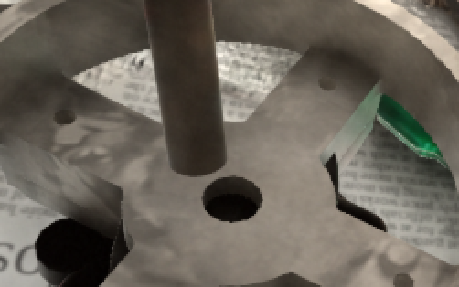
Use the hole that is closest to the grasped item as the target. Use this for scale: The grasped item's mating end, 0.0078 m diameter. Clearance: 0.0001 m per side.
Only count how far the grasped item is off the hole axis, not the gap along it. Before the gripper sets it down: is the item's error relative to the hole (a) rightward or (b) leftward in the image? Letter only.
b

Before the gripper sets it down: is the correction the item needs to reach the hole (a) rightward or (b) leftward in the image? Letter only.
a

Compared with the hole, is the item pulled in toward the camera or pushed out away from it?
Pulled in

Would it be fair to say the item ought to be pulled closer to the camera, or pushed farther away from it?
pushed

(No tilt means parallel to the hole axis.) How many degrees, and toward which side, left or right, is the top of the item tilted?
6 degrees, left

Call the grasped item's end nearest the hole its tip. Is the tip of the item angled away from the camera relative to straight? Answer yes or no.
no
